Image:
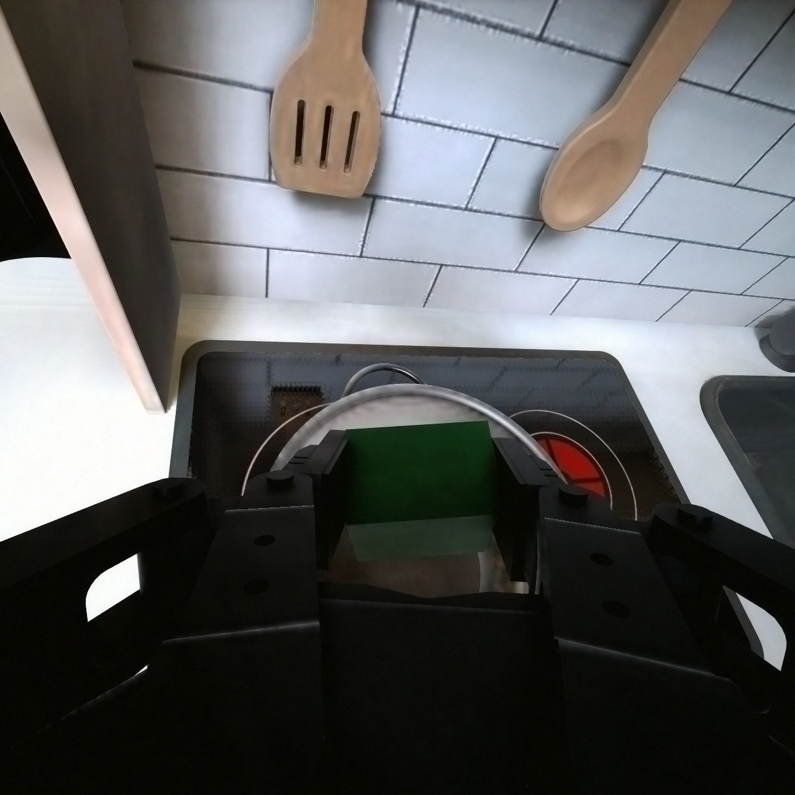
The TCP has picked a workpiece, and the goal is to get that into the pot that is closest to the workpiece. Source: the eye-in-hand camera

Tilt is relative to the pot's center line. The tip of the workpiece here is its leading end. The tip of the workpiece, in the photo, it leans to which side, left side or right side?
right
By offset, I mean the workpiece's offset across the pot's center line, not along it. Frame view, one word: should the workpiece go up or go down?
down
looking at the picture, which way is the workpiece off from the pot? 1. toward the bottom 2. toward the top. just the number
2
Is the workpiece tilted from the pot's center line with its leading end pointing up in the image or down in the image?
Down
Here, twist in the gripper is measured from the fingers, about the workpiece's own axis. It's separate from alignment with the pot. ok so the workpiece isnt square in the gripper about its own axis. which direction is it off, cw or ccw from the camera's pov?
ccw
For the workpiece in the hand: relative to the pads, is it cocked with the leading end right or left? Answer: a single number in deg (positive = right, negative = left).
0
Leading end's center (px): (417, 515)
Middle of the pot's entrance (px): (437, 531)
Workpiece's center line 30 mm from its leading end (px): (421, 478)
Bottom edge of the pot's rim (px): (448, 746)
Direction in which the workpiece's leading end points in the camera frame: [0.00, 0.56, 0.83]
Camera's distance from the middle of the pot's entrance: 15.6 cm
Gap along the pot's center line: 10 mm
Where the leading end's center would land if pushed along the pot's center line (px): (409, 523)
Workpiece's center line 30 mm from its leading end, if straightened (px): (449, 482)
